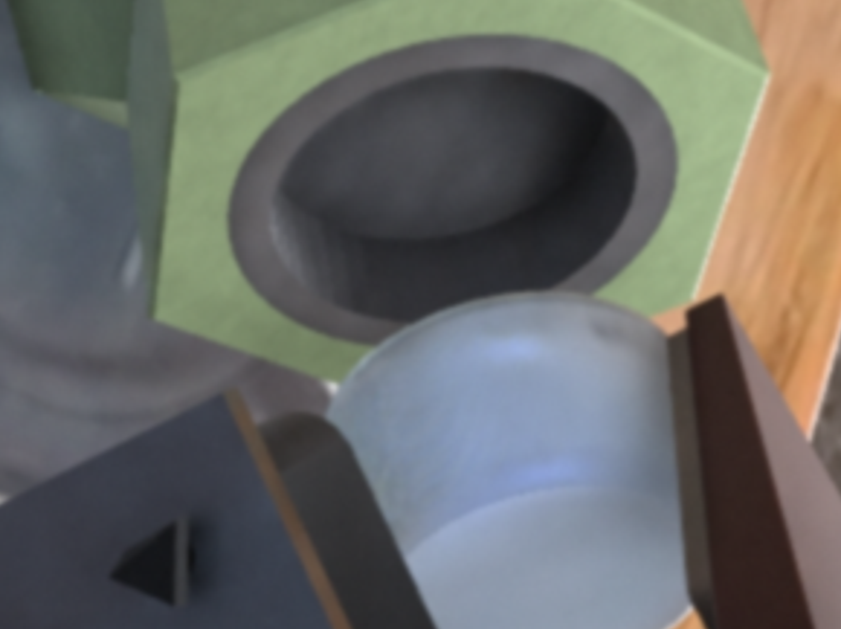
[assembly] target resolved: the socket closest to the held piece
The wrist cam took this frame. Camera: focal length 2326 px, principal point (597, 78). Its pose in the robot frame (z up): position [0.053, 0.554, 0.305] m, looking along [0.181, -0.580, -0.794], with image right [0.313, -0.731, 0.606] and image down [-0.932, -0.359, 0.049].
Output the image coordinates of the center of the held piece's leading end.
(506, 415)
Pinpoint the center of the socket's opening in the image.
(456, 201)
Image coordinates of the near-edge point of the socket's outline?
(426, 73)
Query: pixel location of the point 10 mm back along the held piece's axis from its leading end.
(528, 512)
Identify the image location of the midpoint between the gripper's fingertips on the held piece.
(562, 516)
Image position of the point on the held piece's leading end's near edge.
(479, 298)
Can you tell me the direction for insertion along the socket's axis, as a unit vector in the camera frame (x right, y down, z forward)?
[-0.21, -0.69, 0.69]
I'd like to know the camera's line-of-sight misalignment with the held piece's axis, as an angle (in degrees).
52.8
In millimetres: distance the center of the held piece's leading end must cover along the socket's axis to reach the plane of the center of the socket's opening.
19.9 mm
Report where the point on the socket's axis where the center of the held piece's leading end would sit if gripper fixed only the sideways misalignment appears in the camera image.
(497, 377)
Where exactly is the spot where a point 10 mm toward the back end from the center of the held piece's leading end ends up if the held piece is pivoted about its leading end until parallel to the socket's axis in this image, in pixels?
(529, 513)
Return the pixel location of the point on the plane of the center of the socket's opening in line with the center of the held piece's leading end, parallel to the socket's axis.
(465, 240)
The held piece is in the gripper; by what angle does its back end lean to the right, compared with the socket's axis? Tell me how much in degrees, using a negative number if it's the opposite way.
-0.1
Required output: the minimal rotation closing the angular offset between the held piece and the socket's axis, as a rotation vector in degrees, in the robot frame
[0, -1, 0]
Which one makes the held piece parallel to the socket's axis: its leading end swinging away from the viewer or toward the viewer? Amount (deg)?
0.8 deg toward
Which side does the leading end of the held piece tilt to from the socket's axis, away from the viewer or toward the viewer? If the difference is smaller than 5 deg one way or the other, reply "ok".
ok
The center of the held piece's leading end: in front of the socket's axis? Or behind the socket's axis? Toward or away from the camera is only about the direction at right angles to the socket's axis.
Behind
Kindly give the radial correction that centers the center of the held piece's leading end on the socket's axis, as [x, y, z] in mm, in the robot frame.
[2.6, 4.0, 2.6]
